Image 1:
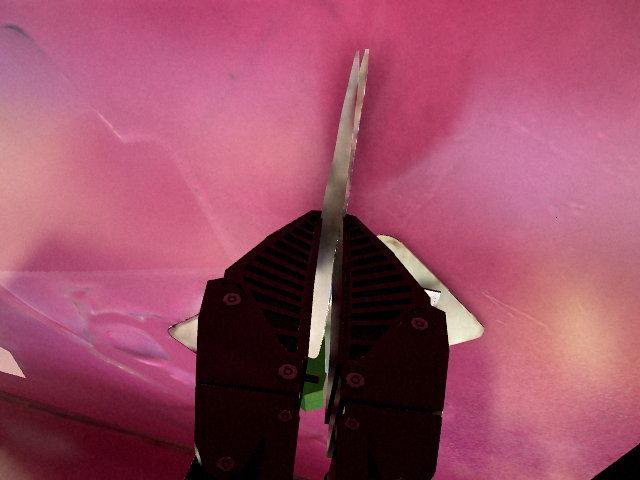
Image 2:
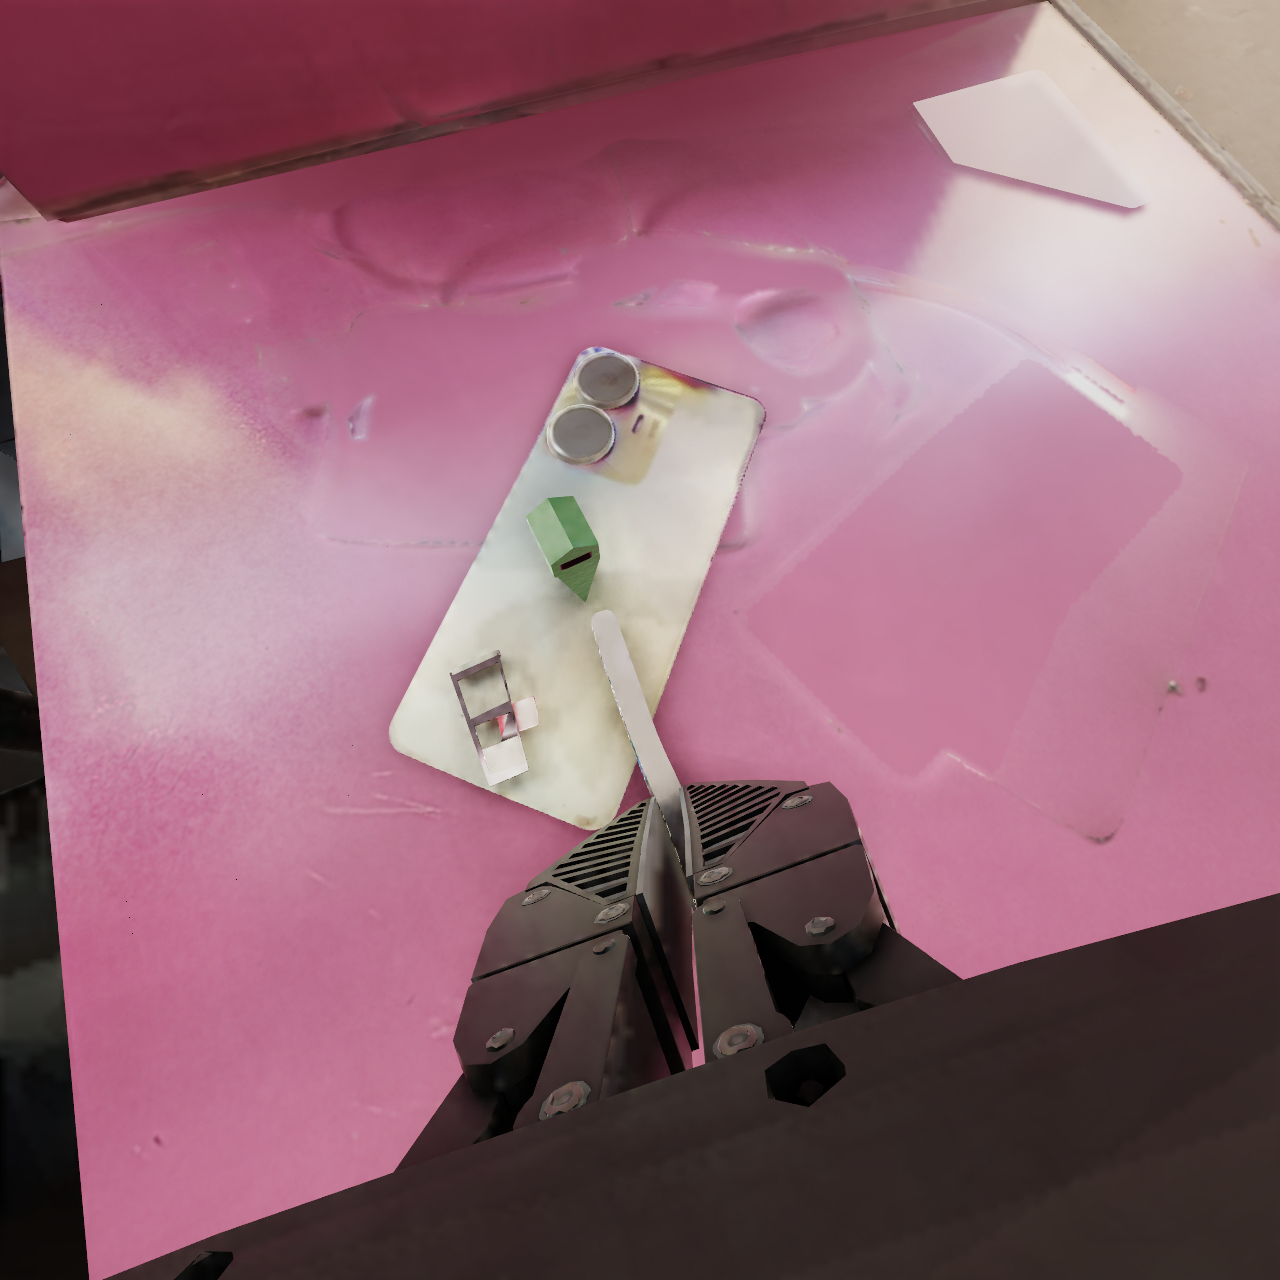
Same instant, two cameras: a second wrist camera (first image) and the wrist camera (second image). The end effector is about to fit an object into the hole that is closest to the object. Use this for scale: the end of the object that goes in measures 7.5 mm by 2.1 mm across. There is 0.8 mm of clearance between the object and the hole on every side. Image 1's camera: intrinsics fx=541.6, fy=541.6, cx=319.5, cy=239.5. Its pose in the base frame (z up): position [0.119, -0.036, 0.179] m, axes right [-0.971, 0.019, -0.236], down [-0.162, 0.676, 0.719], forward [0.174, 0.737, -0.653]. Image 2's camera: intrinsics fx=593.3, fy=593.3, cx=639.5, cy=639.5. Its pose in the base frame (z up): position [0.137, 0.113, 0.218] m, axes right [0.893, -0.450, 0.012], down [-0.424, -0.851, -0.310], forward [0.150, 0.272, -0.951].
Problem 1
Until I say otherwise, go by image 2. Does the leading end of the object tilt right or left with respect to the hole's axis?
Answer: right
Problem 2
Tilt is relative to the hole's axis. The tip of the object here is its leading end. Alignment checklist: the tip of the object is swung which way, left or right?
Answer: right
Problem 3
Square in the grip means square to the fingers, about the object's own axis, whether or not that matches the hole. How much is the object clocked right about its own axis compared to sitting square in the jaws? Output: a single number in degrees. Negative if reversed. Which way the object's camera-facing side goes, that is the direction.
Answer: 14
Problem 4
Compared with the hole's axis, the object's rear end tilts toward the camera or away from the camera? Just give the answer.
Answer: away
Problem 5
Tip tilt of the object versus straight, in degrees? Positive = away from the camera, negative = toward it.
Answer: -5°
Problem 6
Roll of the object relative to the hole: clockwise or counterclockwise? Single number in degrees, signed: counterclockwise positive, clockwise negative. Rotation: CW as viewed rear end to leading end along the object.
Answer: -5
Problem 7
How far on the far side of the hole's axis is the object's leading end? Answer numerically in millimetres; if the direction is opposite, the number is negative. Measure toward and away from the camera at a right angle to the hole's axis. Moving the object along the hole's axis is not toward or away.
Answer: 2.4
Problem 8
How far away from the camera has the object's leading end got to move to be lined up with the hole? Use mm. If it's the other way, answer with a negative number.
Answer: -2.4
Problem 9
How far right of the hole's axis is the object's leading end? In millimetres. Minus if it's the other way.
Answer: -0.5
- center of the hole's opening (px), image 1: [309, 378]
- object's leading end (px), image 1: [309, 355]
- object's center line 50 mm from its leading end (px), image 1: [323, 276]
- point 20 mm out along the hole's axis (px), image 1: [307, 355]
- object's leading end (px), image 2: [600, 612]
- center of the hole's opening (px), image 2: [576, 561]
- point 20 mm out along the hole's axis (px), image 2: [607, 621]
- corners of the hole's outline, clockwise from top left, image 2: [560, 565], [590, 551], [591, 557], [562, 570]
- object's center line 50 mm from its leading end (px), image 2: [663, 786]
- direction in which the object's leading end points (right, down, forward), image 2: [-0.34, -0.92, 0.18]
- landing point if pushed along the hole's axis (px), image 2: [576, 565]
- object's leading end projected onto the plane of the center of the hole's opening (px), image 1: [310, 373]
